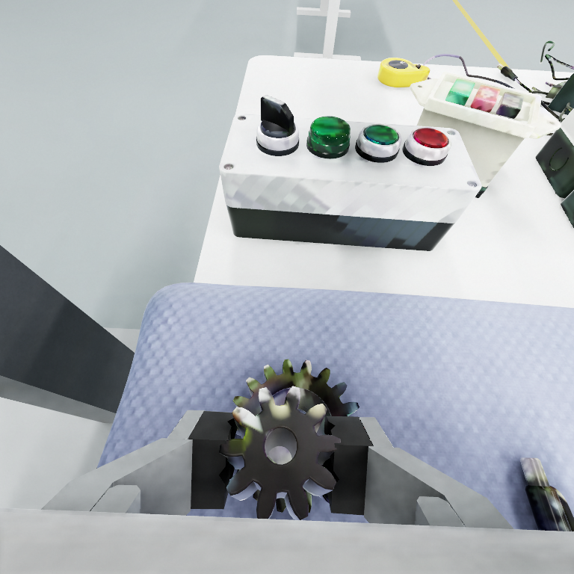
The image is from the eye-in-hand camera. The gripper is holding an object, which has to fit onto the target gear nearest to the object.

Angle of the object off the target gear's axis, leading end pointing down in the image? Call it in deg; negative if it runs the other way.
7
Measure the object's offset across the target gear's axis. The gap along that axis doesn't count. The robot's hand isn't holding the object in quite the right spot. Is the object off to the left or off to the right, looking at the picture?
It's off to the left.
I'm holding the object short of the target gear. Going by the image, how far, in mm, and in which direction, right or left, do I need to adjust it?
5.9 mm, right
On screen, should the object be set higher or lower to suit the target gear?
higher
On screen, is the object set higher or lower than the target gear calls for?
lower
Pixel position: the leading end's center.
(279, 460)
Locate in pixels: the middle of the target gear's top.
(295, 426)
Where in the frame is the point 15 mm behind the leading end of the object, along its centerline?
(280, 452)
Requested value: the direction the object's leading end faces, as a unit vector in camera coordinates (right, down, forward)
[-0.03, 0.62, 0.78]
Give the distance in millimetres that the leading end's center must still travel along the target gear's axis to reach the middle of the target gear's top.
Can't tell exactly from nearly end-on: about 1 to 13 mm. A look from the side would settle it.
